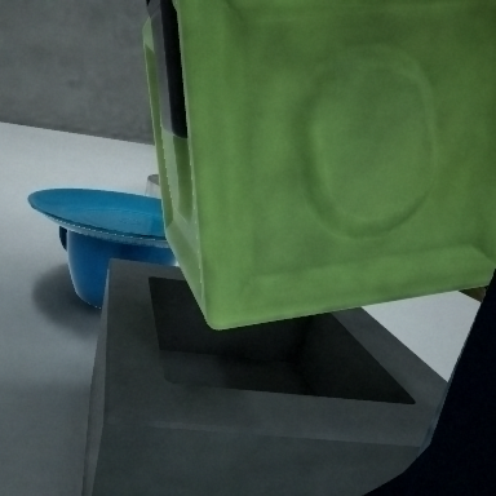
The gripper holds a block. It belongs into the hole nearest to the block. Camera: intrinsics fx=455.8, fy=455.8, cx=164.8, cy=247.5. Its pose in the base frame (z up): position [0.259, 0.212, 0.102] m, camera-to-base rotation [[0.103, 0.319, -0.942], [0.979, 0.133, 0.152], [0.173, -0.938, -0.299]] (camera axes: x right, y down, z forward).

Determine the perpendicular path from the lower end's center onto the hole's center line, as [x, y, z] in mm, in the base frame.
[-12.2, -0.1, 0.0]

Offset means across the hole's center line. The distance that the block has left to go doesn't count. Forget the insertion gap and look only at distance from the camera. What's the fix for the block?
Move it away from the camera.

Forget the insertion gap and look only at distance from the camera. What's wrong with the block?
Too close to the camera.

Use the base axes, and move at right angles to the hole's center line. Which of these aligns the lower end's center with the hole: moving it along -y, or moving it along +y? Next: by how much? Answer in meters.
0.000 m

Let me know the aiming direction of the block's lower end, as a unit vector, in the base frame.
[0.02, 0.27, -0.96]

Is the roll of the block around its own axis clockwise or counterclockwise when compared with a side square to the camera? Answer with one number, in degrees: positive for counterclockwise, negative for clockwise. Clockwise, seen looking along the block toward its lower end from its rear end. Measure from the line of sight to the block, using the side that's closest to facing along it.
24

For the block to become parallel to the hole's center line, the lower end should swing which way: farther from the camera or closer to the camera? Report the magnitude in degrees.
Closer, 6°

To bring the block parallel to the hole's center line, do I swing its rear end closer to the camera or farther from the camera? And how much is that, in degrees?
Farther, 6°

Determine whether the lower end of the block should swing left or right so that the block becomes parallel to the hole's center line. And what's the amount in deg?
Left, 15°

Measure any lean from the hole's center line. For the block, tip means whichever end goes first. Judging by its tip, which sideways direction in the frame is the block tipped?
Right

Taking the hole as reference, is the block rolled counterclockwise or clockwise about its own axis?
Counterclockwise

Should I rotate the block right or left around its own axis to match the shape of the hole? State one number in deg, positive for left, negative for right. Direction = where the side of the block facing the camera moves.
2

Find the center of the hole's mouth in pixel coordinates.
[259, 328]

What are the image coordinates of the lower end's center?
[302, 258]

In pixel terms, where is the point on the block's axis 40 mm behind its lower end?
[299, 64]

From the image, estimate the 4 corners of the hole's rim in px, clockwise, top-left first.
[146, 275], [315, 296], [422, 405], [165, 382]

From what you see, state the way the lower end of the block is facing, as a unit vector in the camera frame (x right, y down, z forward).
[0.10, 0.95, 0.31]

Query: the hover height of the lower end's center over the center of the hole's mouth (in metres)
0.024 m

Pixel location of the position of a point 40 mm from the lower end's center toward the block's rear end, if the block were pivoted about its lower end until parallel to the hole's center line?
[356, 67]

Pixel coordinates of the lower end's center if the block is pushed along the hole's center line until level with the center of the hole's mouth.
[275, 353]

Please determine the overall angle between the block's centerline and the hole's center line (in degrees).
16°
